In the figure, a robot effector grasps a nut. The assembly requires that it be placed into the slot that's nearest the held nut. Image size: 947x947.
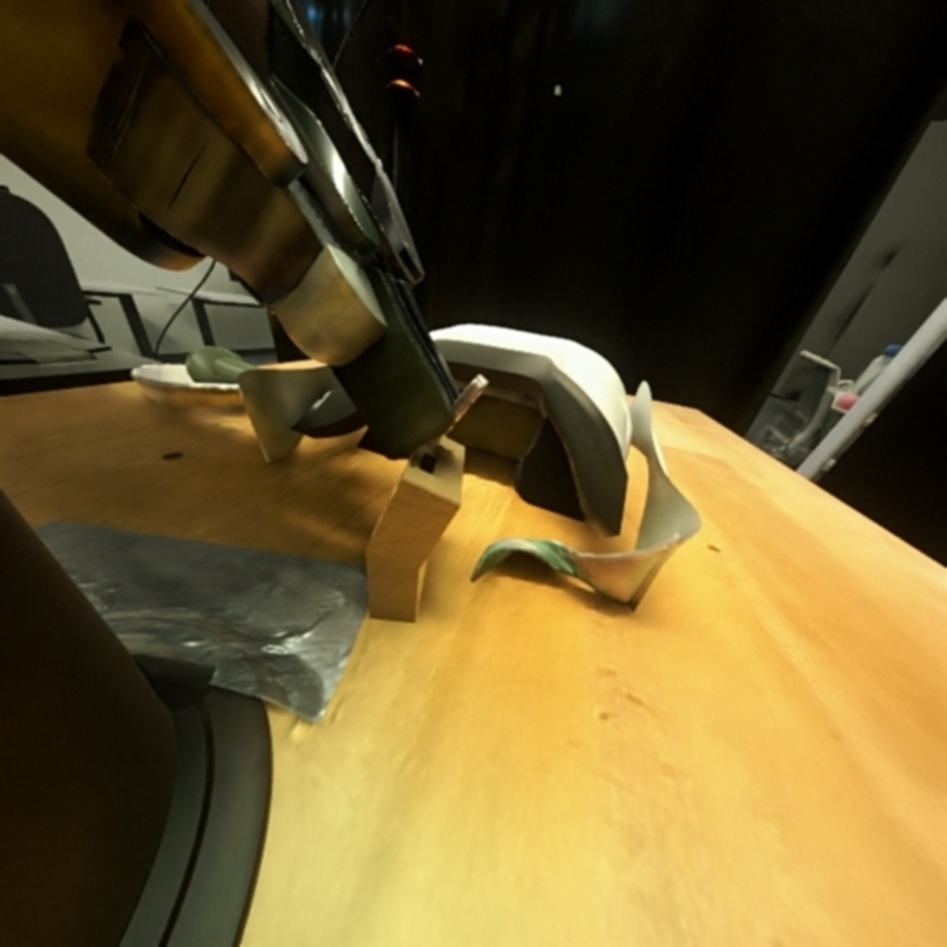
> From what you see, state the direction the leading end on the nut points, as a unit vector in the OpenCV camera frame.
[-0.64, 0.67, 0.37]
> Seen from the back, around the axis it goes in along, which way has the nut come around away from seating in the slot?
Clockwise
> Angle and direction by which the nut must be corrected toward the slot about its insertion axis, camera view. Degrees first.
10° counterclockwise
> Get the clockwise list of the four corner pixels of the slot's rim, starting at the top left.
(424, 452), (437, 458), (432, 475), (418, 468)
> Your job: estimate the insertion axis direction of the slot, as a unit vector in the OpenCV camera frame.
[-0.50, 0.77, 0.40]
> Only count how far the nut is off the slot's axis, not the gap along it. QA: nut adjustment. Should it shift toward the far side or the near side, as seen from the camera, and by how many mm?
Near side, 3 mm
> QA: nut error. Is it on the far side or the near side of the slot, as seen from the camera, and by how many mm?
Far side, 3 mm
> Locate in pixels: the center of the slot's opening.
(428, 463)
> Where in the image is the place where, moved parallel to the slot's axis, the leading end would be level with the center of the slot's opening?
(423, 455)
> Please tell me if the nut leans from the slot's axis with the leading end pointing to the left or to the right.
left
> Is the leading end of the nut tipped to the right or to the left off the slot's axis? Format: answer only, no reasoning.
left
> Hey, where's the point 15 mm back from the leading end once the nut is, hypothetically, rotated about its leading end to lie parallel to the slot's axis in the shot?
(453, 399)
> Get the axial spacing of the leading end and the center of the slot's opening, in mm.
4
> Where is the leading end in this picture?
(428, 445)
